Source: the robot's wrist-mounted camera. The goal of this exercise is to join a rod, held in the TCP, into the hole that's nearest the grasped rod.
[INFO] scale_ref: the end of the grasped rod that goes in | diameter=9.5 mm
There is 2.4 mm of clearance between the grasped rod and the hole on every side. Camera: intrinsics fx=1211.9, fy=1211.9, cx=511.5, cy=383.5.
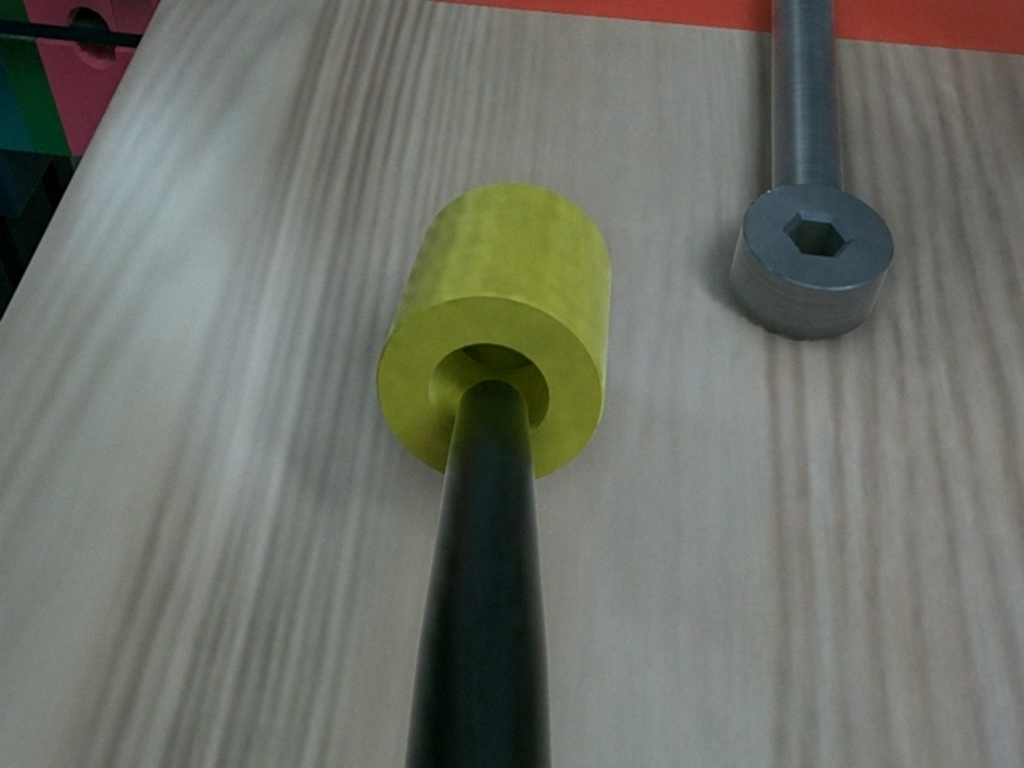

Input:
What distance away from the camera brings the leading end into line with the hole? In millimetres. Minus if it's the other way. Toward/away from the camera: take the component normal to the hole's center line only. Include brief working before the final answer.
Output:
Leading end at (492, 401), hole at (488, 395)
Gap along the axis ≈ 0.4 mm
Pushed straight in, it lands at (493, 399)
Its miss has a component of 3.5 px further from the camera
Scale that way ≈ 7.06 px/mm
Offset = 3.5 / 7.06 = 0.5 mm
Final answer: -0.5
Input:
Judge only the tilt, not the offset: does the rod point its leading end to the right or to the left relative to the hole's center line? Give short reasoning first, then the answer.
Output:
Leading end at (492, 401)
30 mm back along its center line: (486, 556)
If it were straight, that would be at (458, 572)
The difference has a component of 24.0 px to the right
At about 10.4 px/mm, that's 24.0 / 10.4 = 2.3 mm
Its tail end leans asin(2.3 / 30) = 4° that way, so its leading end points to the left
Final answer: Left
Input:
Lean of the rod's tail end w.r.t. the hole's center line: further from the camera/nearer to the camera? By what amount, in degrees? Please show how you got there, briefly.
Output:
If it were straight, the rod would be seen about 34° from end-on
It's seen about 29° from end-on
Its tail end leans 34 - 29 = 5° nearer to the camera, so its leading end points further from the camera
Final answer: Nearer, 5°
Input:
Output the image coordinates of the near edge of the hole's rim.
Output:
(499, 344)
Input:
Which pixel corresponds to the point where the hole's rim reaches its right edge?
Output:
(548, 407)
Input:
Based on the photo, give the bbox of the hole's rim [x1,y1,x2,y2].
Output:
[428, 343, 549, 444]
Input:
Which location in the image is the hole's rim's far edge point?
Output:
(479, 443)
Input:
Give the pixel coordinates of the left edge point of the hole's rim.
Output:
(429, 383)
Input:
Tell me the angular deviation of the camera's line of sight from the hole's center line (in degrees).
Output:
34°
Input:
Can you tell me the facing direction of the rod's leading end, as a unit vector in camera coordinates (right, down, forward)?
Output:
[0.01, -0.48, 0.88]
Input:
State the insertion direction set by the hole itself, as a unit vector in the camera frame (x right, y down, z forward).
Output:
[0.10, -0.54, 0.84]
